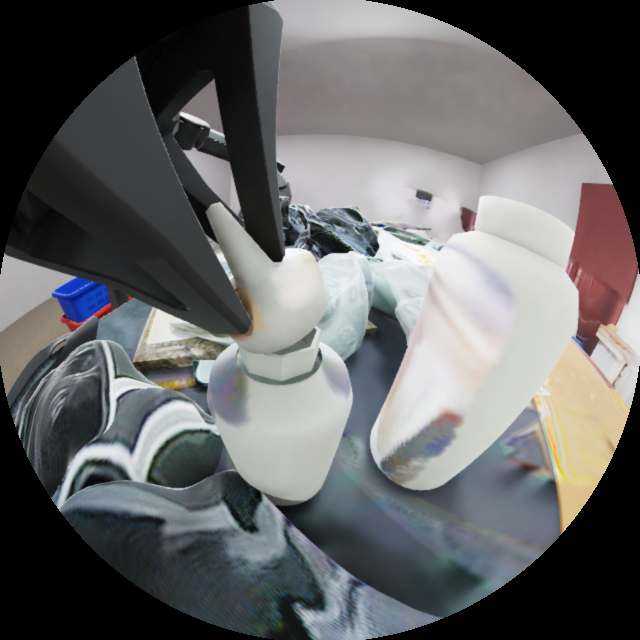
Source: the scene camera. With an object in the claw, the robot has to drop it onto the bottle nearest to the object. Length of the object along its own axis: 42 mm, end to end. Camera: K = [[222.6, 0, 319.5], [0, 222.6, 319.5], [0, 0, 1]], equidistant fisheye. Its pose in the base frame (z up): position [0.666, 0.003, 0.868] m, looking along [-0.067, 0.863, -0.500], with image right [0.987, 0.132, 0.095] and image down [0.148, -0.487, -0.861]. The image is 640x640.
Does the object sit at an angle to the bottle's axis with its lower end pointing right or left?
Right
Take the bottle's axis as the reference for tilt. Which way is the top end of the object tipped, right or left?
It's tipped left.
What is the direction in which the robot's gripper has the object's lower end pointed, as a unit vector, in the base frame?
[0.38, 0.34, -0.86]
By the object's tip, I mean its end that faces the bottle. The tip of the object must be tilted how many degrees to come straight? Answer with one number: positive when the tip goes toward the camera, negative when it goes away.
+14°
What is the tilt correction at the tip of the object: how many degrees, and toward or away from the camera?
14° toward the camera
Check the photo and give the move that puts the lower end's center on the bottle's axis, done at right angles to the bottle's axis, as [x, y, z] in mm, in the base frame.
[-0.2, 0.1, 0.0]
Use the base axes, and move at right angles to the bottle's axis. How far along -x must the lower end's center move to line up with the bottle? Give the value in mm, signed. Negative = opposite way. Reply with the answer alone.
0.2
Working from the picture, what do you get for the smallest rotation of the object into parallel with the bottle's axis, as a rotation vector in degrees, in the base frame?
[-20, 23, 0]
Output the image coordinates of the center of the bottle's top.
(278, 330)
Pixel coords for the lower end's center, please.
(279, 309)
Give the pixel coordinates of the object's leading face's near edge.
(285, 350)
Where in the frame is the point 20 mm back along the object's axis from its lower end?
(249, 265)
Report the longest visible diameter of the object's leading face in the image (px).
106
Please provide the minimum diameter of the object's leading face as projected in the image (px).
64
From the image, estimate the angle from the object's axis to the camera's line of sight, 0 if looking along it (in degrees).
54
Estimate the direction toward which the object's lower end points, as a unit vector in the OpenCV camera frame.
[0.34, 0.63, 0.70]
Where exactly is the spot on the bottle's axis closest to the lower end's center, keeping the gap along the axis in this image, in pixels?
(278, 309)
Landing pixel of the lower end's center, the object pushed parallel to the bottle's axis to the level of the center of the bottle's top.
(279, 330)
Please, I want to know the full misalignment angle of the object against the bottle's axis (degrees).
30
